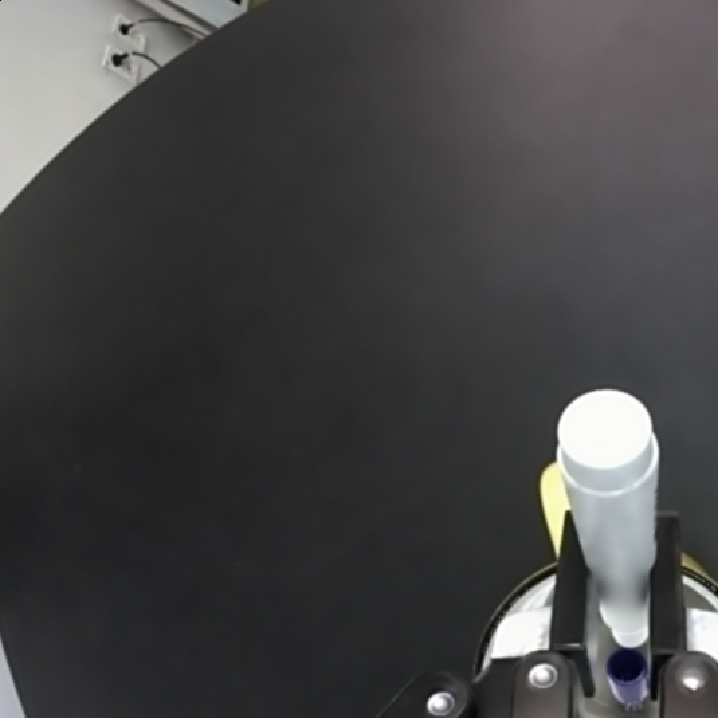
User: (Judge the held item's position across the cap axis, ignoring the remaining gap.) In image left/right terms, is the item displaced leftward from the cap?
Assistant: No
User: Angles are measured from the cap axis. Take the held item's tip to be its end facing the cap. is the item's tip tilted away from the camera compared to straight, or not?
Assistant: yes
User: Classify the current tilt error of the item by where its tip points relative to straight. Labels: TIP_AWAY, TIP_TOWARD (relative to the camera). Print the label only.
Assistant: TIP_AWAY
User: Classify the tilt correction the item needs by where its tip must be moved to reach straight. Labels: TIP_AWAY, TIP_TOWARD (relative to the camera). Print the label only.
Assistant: TIP_TOWARD
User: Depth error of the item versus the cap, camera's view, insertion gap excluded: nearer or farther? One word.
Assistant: nearer
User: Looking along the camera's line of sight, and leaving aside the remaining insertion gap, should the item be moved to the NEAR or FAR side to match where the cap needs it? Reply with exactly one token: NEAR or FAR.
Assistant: FAR
